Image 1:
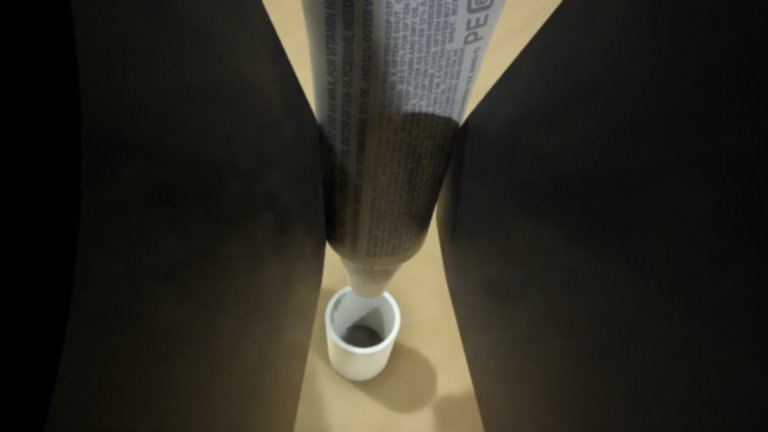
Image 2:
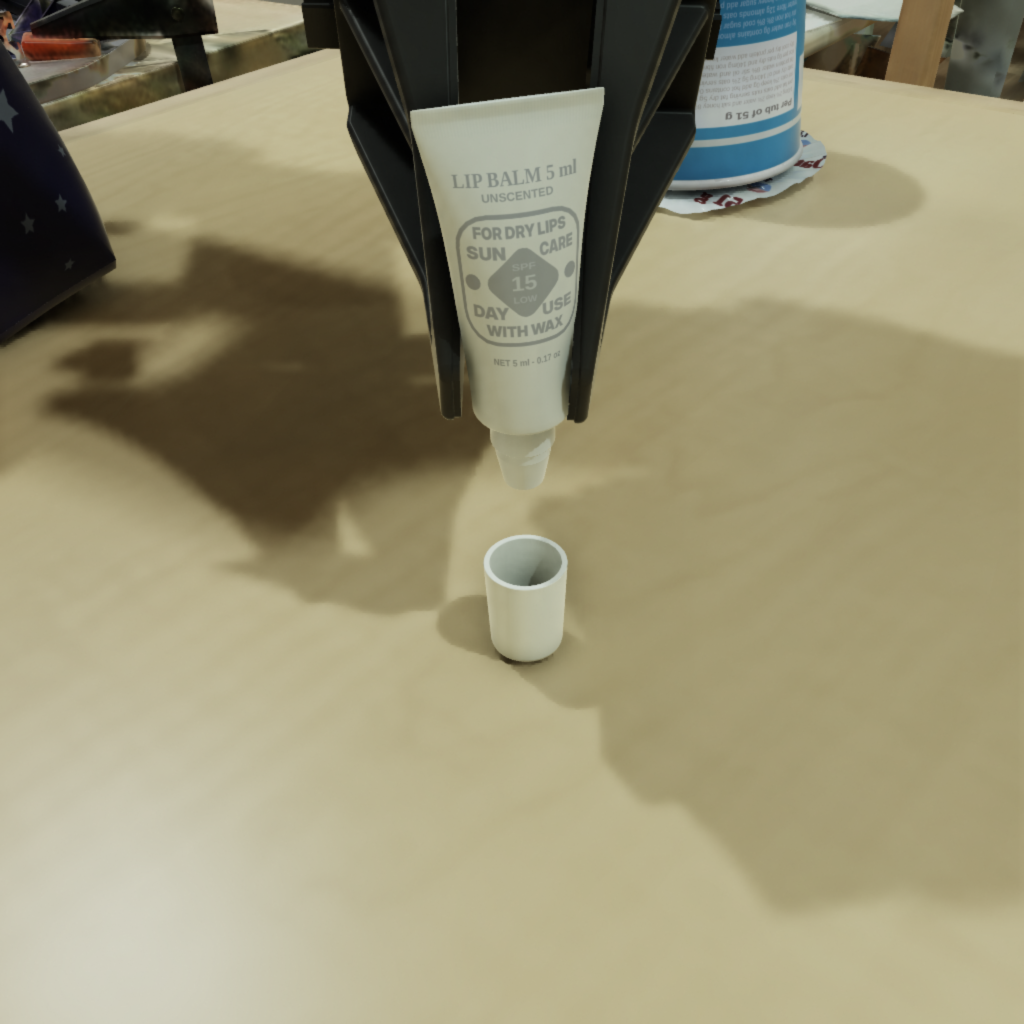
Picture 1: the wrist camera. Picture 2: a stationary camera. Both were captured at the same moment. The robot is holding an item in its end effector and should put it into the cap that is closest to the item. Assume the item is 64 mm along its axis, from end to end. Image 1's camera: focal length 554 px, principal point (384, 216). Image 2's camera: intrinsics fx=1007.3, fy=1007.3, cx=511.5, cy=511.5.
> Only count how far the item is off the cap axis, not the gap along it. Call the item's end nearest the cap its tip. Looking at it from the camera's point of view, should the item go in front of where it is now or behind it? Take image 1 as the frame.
behind
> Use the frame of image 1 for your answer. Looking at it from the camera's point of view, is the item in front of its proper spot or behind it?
front
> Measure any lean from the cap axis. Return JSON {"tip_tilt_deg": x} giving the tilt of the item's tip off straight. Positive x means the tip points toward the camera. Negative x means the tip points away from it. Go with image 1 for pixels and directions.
{"tip_tilt_deg": 5}
